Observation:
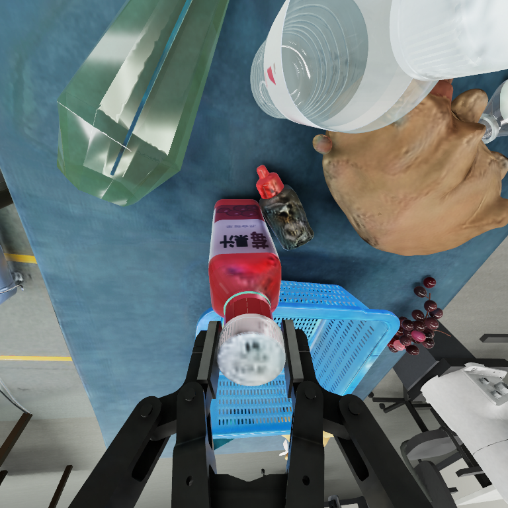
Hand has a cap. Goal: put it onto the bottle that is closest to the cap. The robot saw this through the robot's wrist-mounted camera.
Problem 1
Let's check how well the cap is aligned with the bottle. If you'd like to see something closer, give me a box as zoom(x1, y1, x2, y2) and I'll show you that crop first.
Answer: zoom(170, 300, 290, 420)
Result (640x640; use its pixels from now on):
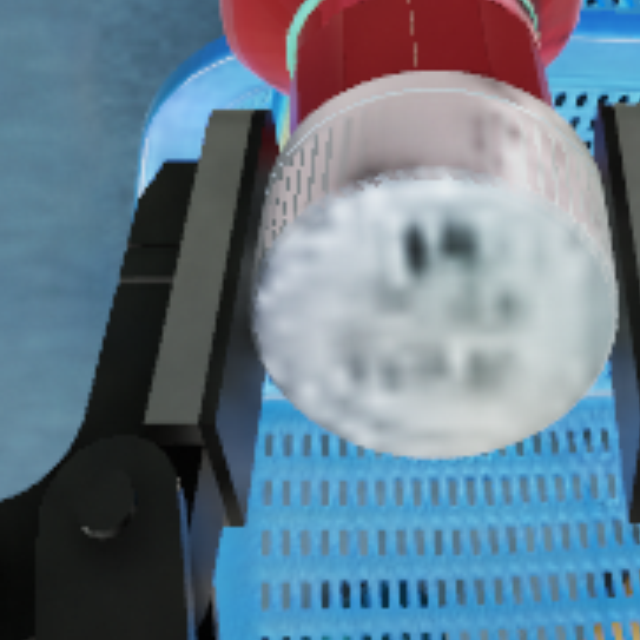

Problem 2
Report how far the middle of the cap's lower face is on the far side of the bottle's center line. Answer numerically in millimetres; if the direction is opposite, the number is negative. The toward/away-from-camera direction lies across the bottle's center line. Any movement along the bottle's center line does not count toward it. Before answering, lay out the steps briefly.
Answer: Leading end at (435, 215), bottle at (426, 161)
Gap along the axis ≈ 9.5 mm
Pushed straight on, it lands at (427, 149)
Its miss has a component of 11.6 px towards the camera
Scale that way ≈ 5.24 px/mm
Offset = 11.6 / 5.24 = 2.2 mm
Final answer: -2.2

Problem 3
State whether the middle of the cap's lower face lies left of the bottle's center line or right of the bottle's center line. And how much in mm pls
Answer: Right, 0.4 mm

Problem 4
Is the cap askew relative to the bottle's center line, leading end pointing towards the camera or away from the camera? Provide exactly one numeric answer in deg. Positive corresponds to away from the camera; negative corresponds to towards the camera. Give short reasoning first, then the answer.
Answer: If it were straight, the cap would be seen about 54° from end-on
It's seen about 41° from end-on
Its rear end leans 54 - 41 = 13° towards the camera, so its leading end points away from the camera
Final answer: +13

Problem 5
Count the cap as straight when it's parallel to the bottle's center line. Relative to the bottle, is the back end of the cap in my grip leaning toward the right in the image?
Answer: No

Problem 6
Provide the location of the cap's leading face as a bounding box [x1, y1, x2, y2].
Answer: [265, 70, 605, 347]

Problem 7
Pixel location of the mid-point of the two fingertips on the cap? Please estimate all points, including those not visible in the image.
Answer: (435, 191)

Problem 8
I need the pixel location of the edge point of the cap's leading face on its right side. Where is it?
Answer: (605, 203)

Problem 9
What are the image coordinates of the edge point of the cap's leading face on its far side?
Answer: (446, 347)

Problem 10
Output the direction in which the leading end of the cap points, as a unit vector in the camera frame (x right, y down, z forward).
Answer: [0.00, -0.34, 0.94]

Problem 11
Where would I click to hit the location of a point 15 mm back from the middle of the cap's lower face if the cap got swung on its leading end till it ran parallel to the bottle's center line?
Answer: (448, 335)

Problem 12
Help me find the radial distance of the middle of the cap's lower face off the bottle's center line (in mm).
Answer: 2.2 mm
